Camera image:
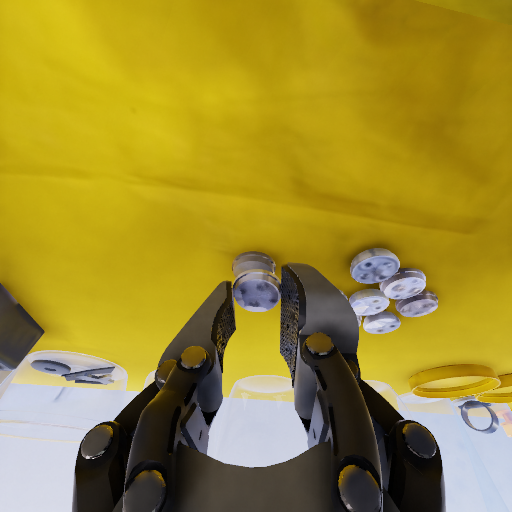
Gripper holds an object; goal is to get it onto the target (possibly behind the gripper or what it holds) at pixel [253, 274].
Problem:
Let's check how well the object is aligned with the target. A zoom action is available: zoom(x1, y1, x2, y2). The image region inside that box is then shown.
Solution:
zoom(190, 230, 290, 330)
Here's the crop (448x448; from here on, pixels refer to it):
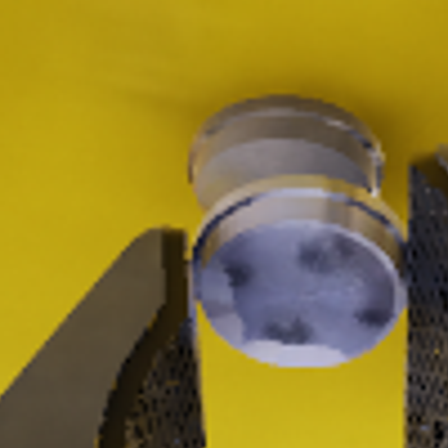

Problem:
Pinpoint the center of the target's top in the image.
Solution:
(283, 197)

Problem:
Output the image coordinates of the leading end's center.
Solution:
(302, 258)

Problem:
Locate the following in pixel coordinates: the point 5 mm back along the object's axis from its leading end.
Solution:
(301, 288)

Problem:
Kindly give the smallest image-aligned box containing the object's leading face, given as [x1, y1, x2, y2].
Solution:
[192, 171, 413, 335]

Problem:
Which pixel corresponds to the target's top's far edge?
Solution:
(282, 249)

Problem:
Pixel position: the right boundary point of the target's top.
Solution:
(373, 200)

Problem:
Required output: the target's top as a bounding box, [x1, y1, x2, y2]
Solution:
[194, 138, 373, 249]

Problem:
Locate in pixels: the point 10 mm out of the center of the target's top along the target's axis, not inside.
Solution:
(281, 260)

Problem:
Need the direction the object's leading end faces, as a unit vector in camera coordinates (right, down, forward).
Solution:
[0.04, -0.58, 0.82]

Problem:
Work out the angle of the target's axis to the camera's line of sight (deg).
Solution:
52

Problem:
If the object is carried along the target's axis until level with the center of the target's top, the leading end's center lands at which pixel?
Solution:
(305, 165)

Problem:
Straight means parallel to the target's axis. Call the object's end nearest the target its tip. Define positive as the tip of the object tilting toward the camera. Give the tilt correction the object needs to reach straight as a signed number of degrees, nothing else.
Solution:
12

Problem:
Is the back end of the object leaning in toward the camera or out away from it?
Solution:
toward

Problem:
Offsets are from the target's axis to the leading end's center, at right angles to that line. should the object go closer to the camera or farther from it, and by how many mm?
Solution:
farther from the camera, 7 mm

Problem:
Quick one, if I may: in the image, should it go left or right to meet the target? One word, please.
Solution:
left

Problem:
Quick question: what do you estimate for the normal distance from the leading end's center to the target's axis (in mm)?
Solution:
7
